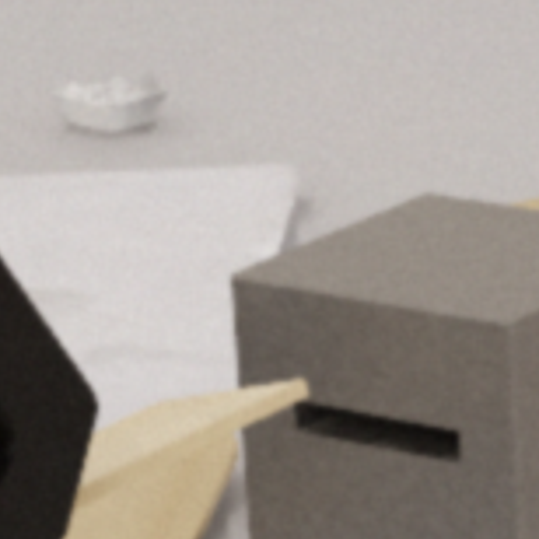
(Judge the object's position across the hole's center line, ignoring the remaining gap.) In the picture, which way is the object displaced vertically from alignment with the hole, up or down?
Up

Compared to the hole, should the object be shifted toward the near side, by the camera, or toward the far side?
Toward the far side, 6.3 mm.

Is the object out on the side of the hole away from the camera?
No

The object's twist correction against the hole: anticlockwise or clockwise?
The twist correction is clockwise.
